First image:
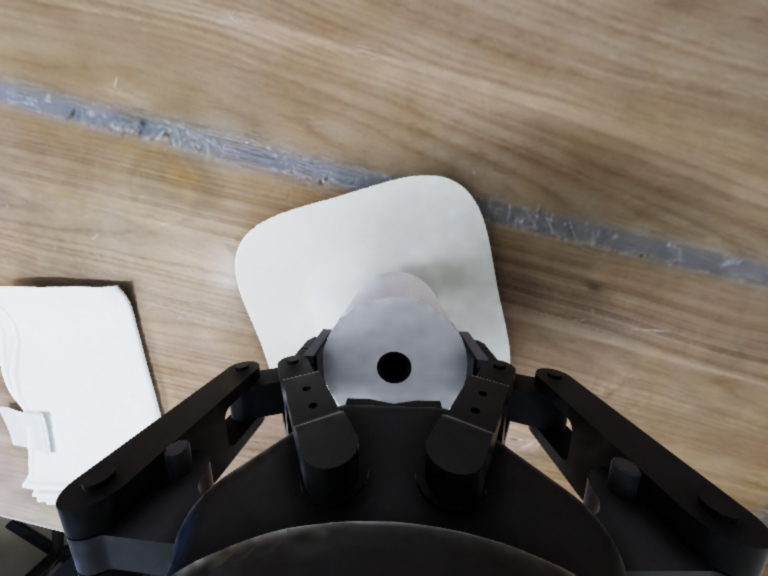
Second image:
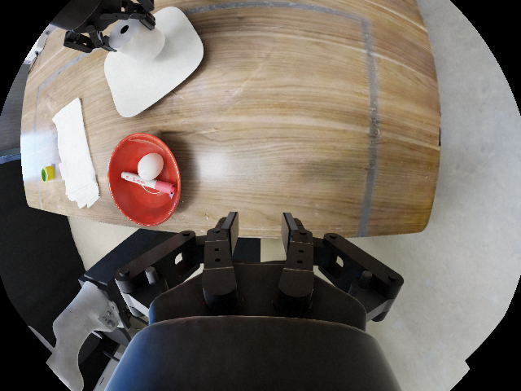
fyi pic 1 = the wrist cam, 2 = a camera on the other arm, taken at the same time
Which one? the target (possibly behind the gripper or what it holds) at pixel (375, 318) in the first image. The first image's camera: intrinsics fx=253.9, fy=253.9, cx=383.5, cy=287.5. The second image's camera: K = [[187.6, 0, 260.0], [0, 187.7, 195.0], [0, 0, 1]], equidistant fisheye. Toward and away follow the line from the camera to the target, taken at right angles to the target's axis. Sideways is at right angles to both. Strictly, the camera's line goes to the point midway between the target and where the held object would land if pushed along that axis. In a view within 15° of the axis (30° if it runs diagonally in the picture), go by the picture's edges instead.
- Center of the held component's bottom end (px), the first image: [395, 315]
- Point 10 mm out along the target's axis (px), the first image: [374, 322]
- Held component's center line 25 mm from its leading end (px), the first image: [394, 326]
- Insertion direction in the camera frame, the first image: [0.04, -0.18, 0.98]
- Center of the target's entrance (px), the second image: [146, 57]
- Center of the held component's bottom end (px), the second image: [149, 46]
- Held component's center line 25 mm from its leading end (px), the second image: [142, 41]
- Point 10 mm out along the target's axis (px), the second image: [144, 55]
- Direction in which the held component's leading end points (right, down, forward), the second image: [0.01, -0.29, 0.96]
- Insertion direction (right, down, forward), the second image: [0.01, -0.26, 0.97]
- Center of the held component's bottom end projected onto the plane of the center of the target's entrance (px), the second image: [153, 50]
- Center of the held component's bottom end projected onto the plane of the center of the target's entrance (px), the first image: [394, 309]
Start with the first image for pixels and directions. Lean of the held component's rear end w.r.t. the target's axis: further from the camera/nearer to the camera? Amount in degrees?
2 deg further
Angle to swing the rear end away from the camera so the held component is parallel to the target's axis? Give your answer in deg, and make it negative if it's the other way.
-2
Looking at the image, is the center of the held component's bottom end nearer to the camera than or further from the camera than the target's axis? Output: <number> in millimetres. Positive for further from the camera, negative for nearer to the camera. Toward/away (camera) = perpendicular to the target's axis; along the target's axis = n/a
-11
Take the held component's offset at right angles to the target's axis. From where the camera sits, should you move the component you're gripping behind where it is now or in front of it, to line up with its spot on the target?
Behind
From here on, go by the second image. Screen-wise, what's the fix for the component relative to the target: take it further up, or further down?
Take it further down on the screen.
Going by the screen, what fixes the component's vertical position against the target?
Bring it lower
